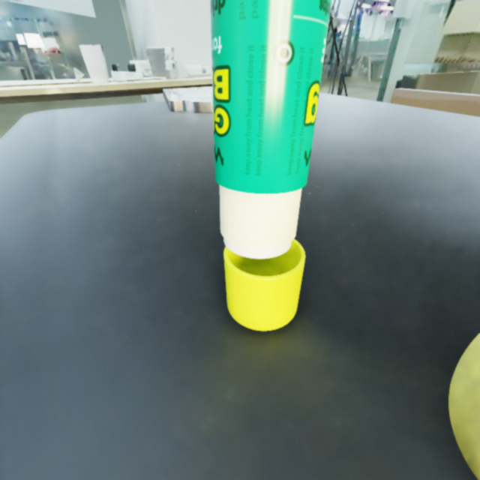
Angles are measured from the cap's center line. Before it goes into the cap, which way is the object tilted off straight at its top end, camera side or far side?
Far side

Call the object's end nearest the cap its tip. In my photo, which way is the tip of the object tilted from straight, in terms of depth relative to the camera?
Toward the camera

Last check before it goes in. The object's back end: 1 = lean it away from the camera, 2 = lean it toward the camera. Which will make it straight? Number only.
2

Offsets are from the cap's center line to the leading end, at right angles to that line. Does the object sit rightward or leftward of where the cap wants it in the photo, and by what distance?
Leftward, 3 mm

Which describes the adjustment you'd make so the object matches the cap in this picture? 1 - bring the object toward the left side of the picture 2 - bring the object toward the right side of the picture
2
